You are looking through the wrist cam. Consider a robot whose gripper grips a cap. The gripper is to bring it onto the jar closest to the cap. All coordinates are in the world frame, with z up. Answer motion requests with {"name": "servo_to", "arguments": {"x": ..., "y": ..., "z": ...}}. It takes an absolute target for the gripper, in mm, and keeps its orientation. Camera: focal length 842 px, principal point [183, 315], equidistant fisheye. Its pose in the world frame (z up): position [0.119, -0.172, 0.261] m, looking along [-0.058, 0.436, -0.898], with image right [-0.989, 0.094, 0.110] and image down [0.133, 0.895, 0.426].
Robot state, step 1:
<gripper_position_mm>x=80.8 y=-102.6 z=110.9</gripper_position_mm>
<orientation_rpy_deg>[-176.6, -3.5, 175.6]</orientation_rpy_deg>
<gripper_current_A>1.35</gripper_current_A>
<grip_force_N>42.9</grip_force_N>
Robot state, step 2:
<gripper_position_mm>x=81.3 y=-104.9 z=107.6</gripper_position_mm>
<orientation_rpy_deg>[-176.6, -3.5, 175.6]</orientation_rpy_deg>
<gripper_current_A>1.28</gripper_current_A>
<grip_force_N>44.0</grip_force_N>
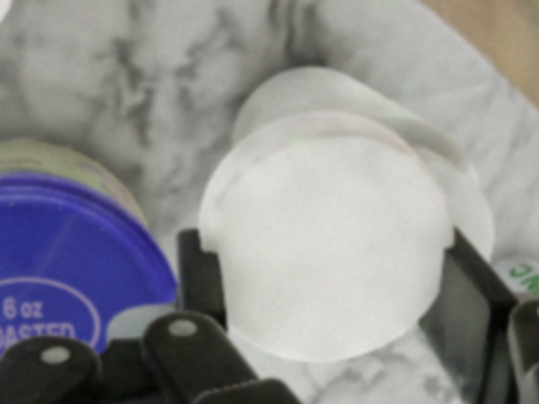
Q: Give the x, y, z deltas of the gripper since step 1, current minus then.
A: x=0.5 y=-2.3 z=-3.3

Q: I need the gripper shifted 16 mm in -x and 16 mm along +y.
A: {"name": "servo_to", "arguments": {"x": 65.3, "y": -88.9, "z": 107.6}}

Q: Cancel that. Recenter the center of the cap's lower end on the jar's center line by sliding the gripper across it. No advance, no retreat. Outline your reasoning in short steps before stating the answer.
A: Now at x=81.3 y=-104.9 z=107.6
Move by x=-24.6 y=12.7 z=0.0
x: 81.3 - 24.6 = 56.7
y: -104.9 + 12.7 = -92.2
z: 107.6 + 0.0 = 107.6
Final answer: {"name": "servo_to", "arguments": {"x": 56.7, "y": -92.2, "z": 107.6}}
